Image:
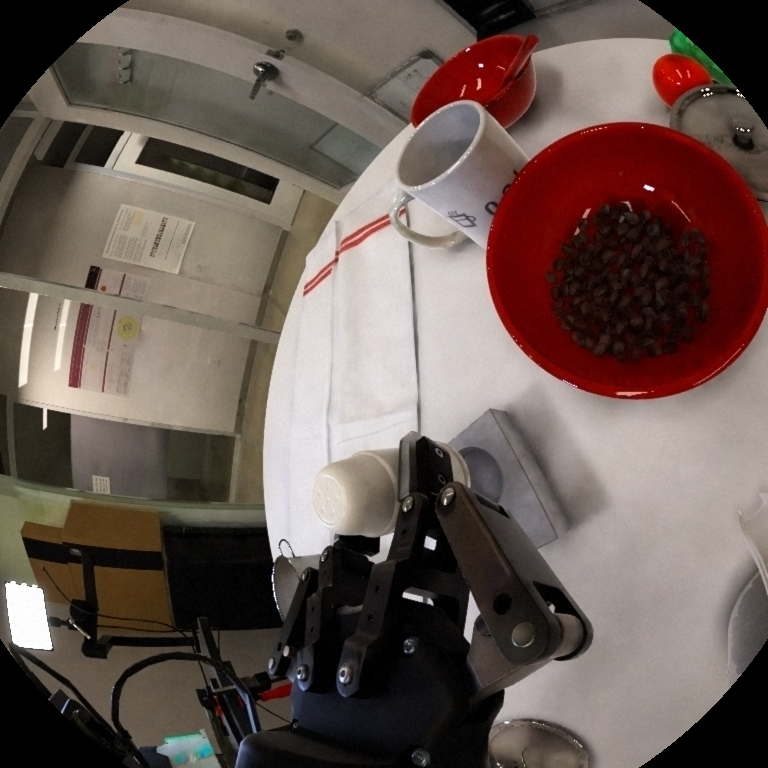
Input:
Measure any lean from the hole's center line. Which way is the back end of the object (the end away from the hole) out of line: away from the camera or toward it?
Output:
Toward it
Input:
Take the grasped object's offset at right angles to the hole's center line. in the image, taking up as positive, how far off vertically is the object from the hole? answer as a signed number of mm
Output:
+3.4 mm
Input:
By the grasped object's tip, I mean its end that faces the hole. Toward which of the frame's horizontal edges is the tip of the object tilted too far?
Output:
Toward the top edge
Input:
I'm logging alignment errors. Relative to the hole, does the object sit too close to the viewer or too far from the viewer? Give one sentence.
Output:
It sits too close to the viewer.
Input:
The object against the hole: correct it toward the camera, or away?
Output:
away
